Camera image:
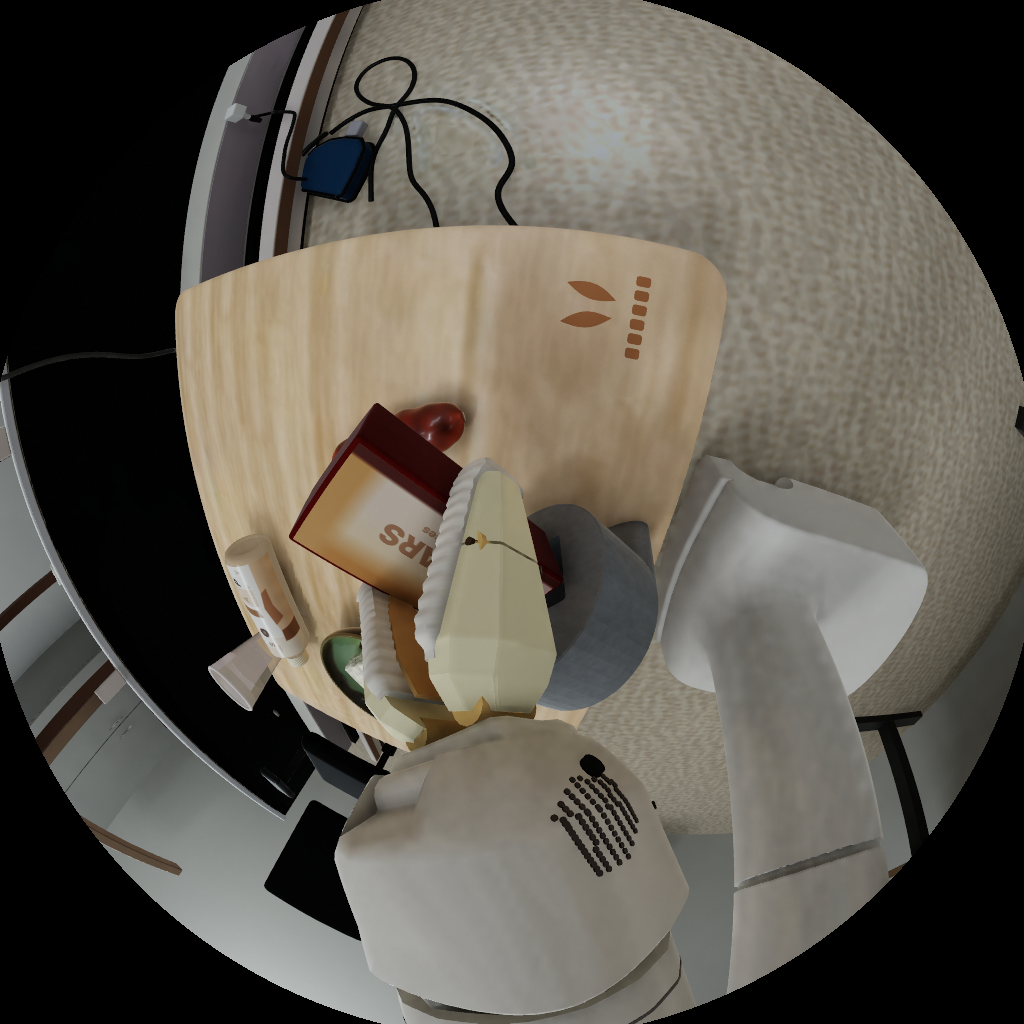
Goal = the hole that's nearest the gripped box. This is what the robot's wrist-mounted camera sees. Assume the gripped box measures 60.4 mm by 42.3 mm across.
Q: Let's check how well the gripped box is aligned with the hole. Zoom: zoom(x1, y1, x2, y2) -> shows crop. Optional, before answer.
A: zoom(310, 440, 640, 770)
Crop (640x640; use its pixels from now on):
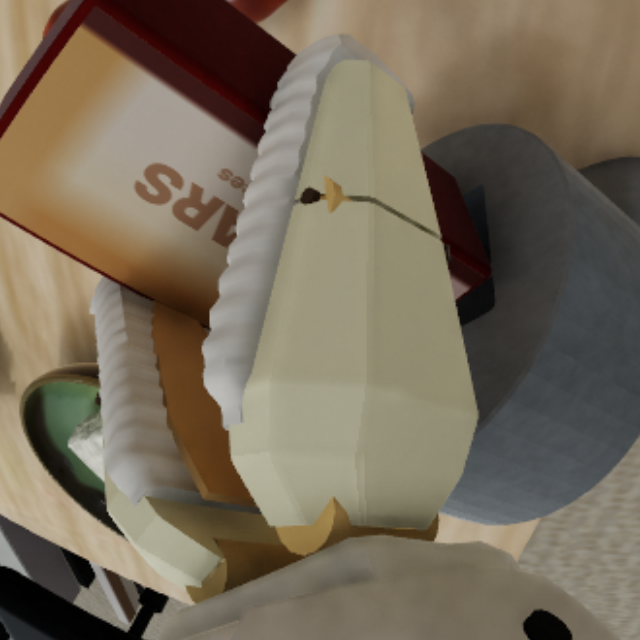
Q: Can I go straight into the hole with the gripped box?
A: Not yet. Swing the gripped box's tail end 4° away from the viewer, pivoting on its leading end. Turn it 12° clockwise, as seen from its tail end. Then push it straight in.
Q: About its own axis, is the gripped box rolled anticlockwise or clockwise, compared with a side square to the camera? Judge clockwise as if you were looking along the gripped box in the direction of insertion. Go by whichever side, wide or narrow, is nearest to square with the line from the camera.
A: clockwise
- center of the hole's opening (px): (407, 290)
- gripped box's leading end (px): (398, 285)
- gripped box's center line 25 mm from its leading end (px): (336, 247)
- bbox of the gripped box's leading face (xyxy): [322, 177, 496, 394]
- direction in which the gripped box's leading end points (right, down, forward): [0.69, 0.53, 0.50]
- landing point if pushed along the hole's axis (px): (406, 290)
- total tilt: 4°
